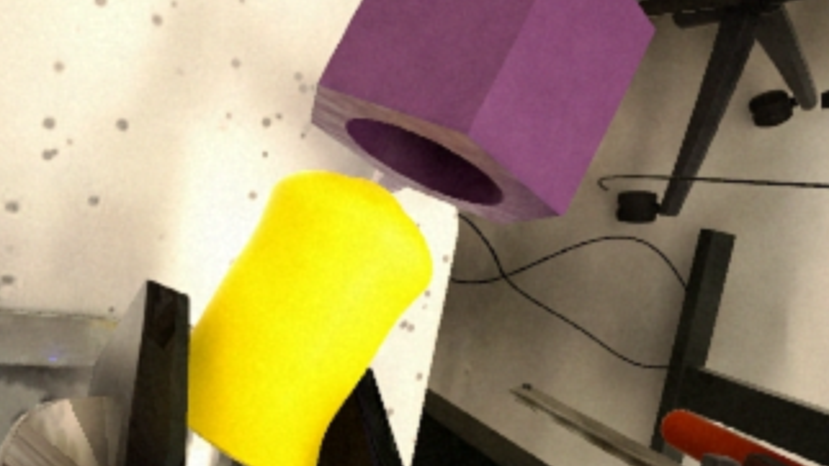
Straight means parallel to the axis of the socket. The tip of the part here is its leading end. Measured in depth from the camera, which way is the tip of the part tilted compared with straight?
Away from the camera
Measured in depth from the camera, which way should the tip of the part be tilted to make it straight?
Toward the camera
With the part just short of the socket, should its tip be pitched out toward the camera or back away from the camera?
Out toward the camera
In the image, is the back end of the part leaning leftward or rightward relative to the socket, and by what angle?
Leftward, 4.7°
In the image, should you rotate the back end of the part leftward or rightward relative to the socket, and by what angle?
Rightward, 4.7°
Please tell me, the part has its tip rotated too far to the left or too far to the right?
Too far to the right.
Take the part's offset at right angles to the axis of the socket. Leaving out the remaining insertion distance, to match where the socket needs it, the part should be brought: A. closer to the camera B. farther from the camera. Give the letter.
B
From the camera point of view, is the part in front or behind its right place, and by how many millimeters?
In front, 10.7 mm
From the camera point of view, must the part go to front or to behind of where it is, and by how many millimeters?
To behind, 10.7 mm
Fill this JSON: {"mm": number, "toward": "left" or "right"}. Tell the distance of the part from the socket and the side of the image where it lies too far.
{"mm": 5.0, "toward": "left"}
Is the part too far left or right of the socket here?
left
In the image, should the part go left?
No
